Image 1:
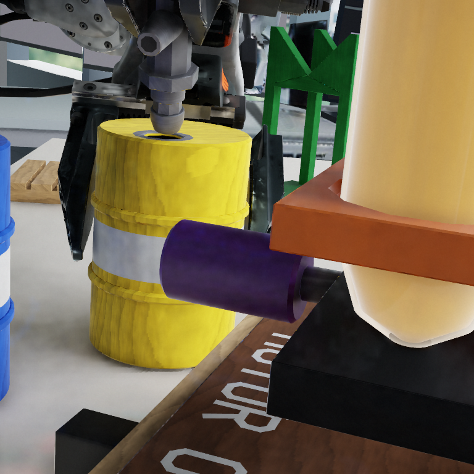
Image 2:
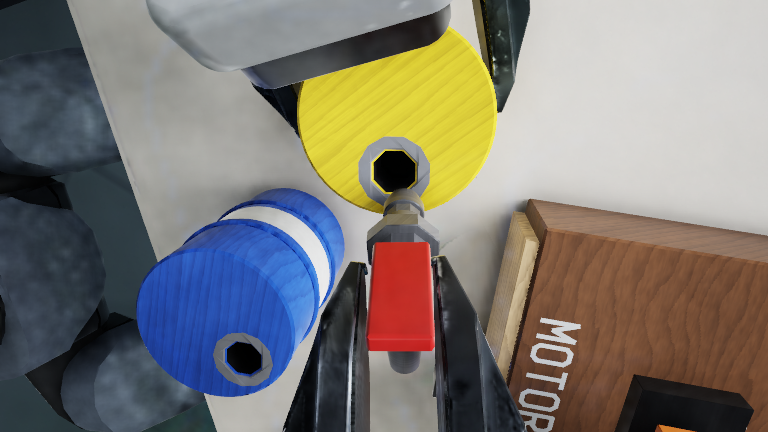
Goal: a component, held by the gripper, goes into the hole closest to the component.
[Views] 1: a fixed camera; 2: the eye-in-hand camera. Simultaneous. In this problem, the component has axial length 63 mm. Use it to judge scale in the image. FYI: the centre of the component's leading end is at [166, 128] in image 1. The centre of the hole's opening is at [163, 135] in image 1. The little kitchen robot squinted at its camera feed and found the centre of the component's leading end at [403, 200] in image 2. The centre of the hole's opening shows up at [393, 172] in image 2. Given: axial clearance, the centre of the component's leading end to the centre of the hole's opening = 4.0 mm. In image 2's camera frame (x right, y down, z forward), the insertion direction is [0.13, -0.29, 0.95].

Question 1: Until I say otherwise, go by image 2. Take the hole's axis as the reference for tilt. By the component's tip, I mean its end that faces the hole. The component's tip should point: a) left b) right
b

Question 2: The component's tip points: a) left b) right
a

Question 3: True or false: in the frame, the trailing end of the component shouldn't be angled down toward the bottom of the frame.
True

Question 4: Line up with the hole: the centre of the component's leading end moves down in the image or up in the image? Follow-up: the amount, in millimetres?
Up, 7.7 mm

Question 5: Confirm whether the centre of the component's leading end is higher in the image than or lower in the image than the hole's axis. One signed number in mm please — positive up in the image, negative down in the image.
-7.7
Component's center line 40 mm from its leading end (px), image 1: [170, 21]
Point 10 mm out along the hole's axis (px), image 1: [164, 108]
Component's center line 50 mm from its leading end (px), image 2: [402, 331]
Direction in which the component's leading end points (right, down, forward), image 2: [0.04, -0.60, 0.80]
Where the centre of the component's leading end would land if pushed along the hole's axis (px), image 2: [405, 197]
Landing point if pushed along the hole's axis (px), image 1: [166, 139]

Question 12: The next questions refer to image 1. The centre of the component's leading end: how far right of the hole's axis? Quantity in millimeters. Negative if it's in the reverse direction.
1.1

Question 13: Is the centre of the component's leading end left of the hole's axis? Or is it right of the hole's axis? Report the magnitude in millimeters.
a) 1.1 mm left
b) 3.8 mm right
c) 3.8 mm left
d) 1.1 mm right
d
